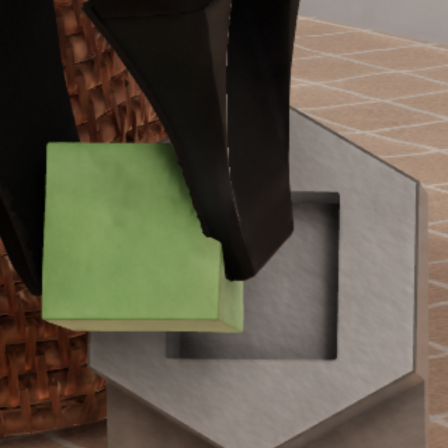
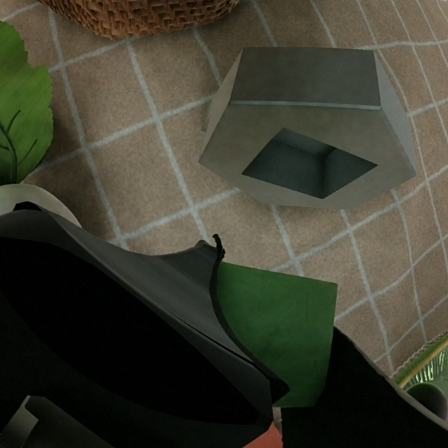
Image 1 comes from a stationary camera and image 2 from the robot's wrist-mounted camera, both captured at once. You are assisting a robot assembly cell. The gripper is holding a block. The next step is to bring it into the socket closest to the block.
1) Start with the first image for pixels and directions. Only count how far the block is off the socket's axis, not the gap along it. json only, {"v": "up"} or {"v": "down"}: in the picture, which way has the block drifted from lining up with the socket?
{"v": "up"}

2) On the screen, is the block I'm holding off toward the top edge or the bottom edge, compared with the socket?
top

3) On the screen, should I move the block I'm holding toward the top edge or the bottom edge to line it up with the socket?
bottom

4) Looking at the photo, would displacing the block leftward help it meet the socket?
No

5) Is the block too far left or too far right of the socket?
left
